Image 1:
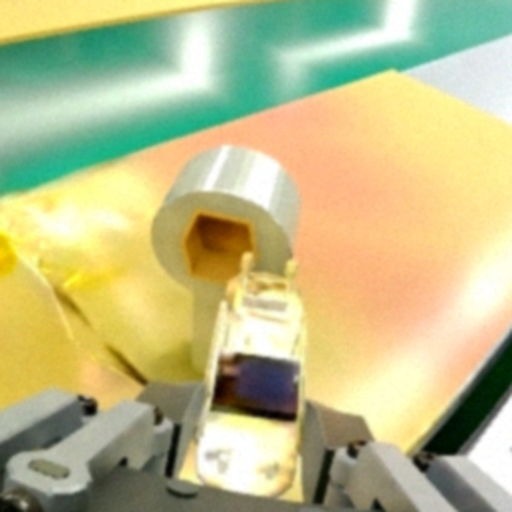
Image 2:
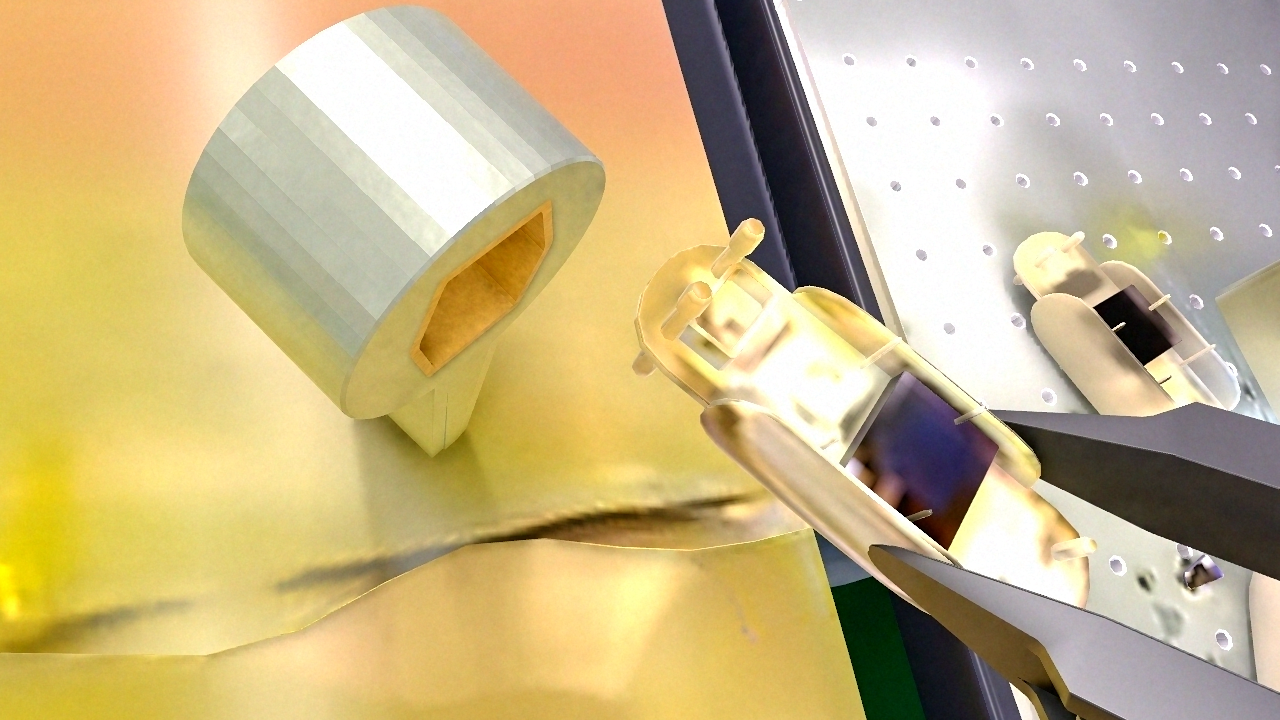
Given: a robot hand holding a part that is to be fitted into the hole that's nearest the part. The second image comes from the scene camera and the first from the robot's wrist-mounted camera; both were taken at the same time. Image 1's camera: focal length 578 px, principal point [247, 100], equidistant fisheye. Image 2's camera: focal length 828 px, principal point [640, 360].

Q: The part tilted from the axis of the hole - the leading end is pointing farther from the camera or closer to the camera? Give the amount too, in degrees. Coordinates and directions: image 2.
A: Closer, 4°
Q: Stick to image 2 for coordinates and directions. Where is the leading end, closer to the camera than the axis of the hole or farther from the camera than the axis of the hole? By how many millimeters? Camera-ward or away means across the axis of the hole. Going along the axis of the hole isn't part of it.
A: Farther, 2.6 mm
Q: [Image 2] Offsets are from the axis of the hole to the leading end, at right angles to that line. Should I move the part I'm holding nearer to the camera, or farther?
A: I should move it nearer.
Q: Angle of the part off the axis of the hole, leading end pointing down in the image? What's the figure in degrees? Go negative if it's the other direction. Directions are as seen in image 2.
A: 5
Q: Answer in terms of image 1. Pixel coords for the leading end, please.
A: [266, 274]
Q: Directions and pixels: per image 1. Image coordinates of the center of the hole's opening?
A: [219, 250]
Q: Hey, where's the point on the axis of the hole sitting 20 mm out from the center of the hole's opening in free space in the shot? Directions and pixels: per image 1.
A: [207, 281]
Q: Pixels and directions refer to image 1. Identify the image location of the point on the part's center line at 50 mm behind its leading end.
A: [255, 379]
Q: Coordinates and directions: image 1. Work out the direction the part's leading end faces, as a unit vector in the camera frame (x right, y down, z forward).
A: [0.09, -0.44, 0.89]
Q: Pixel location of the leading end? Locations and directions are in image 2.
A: [655, 271]
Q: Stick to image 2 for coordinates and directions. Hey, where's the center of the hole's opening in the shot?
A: [484, 295]
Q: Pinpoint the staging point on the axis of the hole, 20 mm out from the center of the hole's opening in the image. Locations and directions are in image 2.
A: [567, 375]
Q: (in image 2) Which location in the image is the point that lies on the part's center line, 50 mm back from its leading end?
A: [880, 455]
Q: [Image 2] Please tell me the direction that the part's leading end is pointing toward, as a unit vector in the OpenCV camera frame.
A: [-0.77, -0.63, 0.02]
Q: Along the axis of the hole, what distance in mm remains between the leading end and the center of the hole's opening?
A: 18.0 mm
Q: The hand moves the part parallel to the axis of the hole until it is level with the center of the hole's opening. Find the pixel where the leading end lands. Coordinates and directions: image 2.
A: [580, 200]
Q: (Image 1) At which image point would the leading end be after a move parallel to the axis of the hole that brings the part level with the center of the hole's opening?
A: [273, 245]
